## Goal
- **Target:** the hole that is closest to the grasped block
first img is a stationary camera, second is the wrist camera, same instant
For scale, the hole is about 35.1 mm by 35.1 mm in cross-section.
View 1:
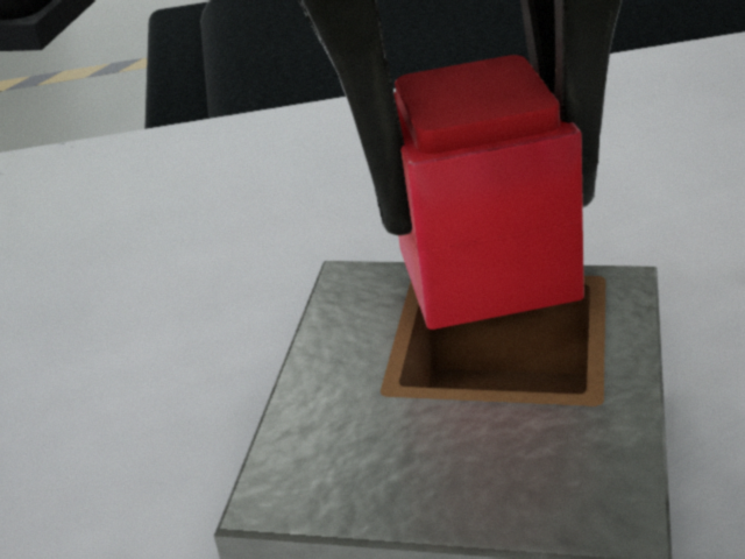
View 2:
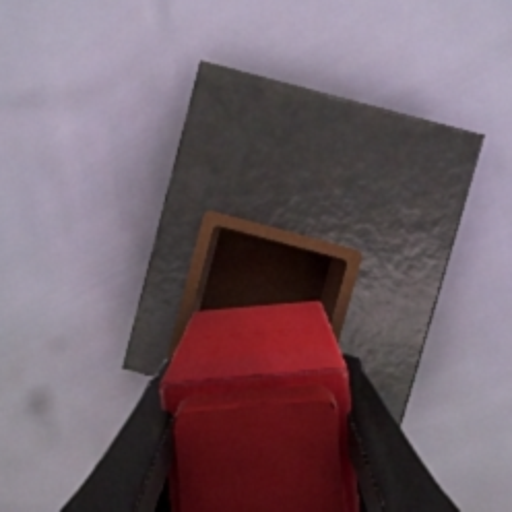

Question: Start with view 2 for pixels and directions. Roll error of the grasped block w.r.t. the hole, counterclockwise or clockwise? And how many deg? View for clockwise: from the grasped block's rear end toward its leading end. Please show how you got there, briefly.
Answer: Across its leading end, its midline runs from (197, 375) to (327, 364)
Matched to the hole, that would run from (199, 353) to (325, 386)
So it's rolled about 20° counterclockwise
So: counterclockwise, 20 degrees

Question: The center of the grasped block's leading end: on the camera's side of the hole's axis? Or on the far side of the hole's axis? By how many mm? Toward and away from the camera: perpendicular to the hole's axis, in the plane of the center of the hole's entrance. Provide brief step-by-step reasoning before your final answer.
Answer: View 2: leading end at (262, 369), hole at (263, 308)
View 1: leading end at (487, 271), hole at (498, 332)
Let g be the gap along the axis, d the offset away from view 2's camera, and s the offset to the right in view 2
s ≈ 0.8 mm
In view 2 it looks 14.4 mm out along the axis: 0.31 g + 0.95 d - 0.01 s = 14.4
In view 1 it looks 12.7 mm out along the axis: 0.79 g + 0.61 d - 0.05 s = 12.7
Solving: g = 5.9 mm, d = 13.2 mm
So: far side, 13.2 mm

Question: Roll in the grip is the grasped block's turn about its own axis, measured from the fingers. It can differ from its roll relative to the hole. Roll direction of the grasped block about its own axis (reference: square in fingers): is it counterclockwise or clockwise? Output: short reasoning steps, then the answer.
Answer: Across its leading end, its midline runs from (197, 375) to (327, 364)
Square in the fingers, that would run from (197, 370) to (327, 369)
So it's rolled about 5° counterclockwise
So: counterclockwise

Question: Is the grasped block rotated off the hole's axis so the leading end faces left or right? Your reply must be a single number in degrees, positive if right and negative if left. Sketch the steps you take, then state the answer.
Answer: Leading end at (262, 369)
30 mm back along its center line: (261, 443)
If it were straight, that would be at (258, 444)
The difference has a component of 3.4 px right
At about 5.56 px/mm, that's 3.4 / 5.56 = 0.6 mm
Its rear end leans asin(0.6 / 30) = 1° that way, so its leading end points left
So: -1

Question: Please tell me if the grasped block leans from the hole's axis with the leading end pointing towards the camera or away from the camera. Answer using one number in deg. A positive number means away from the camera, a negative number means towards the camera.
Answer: 0
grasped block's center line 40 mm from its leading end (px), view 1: (473, 94)
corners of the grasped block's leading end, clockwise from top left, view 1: (399, 246), (539, 219), (585, 299), (428, 330)
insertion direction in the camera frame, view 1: [0.10, 0.82, 0.56]
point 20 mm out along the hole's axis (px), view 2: (261, 338)
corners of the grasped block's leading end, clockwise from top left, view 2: (191, 311), (321, 300), (332, 427), (203, 438)
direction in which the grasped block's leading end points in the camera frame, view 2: [0.00, -0.05, 1.00]
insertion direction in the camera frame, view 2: [0.02, -0.05, 1.00]
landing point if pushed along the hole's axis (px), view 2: (263, 359)
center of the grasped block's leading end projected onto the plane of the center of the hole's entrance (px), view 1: (488, 295)

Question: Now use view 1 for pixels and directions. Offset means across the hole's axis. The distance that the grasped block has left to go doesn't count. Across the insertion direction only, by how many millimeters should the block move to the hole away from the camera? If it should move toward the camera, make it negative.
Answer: -13.1 mm
